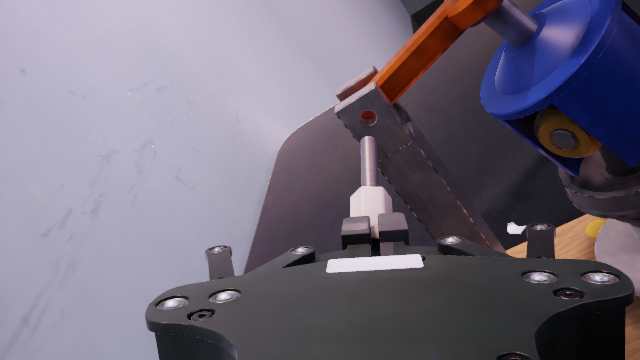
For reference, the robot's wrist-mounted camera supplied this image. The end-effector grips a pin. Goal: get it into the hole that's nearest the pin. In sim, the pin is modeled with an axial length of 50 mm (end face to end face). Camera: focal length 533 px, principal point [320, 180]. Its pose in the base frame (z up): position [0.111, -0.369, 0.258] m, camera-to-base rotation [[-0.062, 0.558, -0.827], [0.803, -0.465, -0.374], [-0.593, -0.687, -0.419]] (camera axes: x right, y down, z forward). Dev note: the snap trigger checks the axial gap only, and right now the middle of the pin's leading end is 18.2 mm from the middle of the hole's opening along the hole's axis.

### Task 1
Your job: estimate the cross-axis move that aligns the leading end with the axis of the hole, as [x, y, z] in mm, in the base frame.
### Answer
[0.0, 0.0, -0.2]

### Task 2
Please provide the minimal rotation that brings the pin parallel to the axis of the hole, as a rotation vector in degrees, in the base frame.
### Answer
[0, -12, 7]

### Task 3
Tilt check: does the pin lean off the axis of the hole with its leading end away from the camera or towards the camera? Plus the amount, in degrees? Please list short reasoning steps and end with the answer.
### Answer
Leading end at [368, 140]
50 mm back along its center line: [372, 251]
If it were straight, that would be at [370, 223]
The difference has a component of 30.7 px away from the camera
At about 2.52 px/mm, that's 30.7 / 2.52 = 12.2 mm
Its tail end leans asin(12.2 / 50) = 14° that way, so its leading end points towards the camera
Answer: 14 deg towards

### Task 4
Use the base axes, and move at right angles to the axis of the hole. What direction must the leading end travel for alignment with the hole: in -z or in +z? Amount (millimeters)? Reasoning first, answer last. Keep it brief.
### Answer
Move right ≈ 0.1 mm, along [0.00, 0.85, -0.53]
Move away from the camera ≈ 0.2 mm, along [0.00, -0.53, -0.85]
z: 0.1 × -0.53 + 0.2 × -0.85 = -0.2 mm
Answer: 0.2 mm -z

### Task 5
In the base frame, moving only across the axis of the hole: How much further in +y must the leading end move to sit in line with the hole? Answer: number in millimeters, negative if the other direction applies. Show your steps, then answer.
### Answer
Move right ≈ 0.1 mm, along [0.00, 0.85, -0.53]
Move away from the camera ≈ 0.2 mm, along [0.00, -0.53, -0.85]
y: 0.1 × 0.85 + 0.2 × -0.53 = 0.0 mm
Answer: 0.0
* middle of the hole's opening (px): [368, 118]
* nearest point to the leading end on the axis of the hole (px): [368, 140]
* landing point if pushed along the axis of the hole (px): [367, 117]
